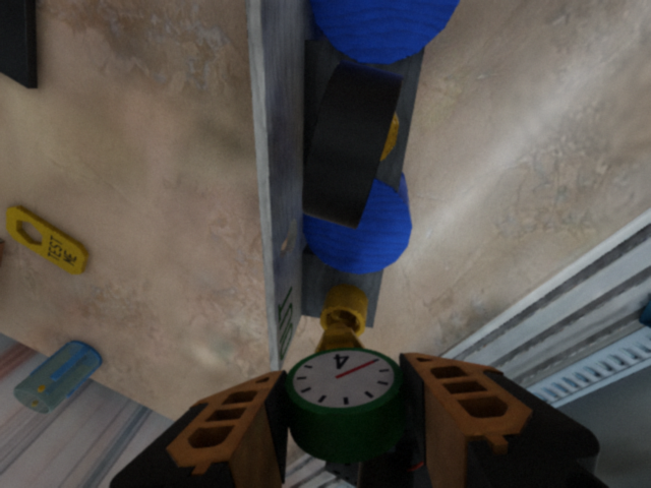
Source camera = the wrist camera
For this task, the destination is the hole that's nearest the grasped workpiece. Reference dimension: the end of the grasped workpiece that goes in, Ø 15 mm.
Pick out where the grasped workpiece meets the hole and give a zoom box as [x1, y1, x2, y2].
[250, 280, 400, 430]
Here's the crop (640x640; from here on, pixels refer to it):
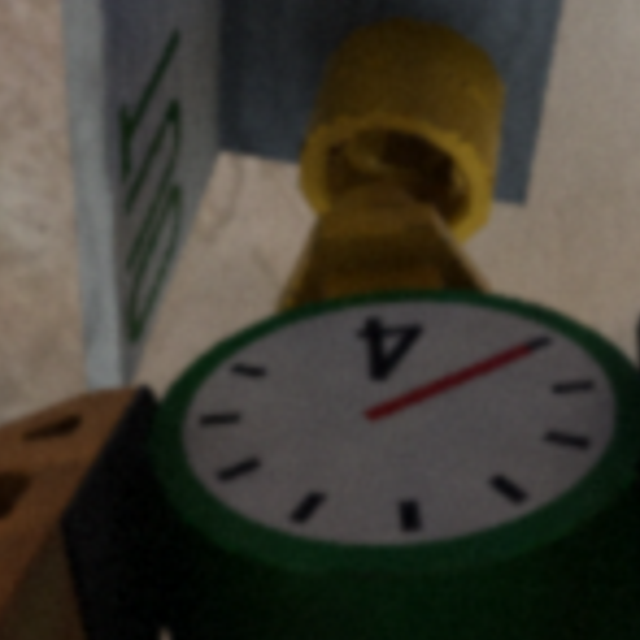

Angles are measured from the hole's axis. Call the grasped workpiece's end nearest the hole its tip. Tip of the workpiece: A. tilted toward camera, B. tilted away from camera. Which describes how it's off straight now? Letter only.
B

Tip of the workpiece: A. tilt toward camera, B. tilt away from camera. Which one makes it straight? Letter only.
A

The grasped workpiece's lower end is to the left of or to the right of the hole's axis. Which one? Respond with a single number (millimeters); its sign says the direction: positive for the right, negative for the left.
-1.4

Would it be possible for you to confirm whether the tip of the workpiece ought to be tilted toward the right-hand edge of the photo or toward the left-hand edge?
It ought to be tilted toward the right-hand edge.

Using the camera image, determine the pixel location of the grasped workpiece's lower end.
(375, 227)

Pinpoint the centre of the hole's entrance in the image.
(393, 187)

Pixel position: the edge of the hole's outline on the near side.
(405, 133)

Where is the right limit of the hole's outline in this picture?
(467, 204)

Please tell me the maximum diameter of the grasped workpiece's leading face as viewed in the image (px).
101 px

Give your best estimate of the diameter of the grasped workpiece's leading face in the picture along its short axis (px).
95 px

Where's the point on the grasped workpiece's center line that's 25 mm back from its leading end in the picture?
(384, 309)

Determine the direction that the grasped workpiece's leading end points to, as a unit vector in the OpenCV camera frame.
[0.00, -0.11, 0.99]

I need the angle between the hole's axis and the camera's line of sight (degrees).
45°

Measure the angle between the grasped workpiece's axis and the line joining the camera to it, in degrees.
23°

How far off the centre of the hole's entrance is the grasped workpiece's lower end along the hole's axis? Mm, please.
7.9 mm

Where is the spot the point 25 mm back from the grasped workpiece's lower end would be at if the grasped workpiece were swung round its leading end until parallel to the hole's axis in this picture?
(343, 373)

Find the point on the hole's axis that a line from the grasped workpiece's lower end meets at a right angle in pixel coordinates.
(385, 227)

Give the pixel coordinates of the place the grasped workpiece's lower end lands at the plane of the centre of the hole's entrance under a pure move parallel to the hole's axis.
(383, 188)
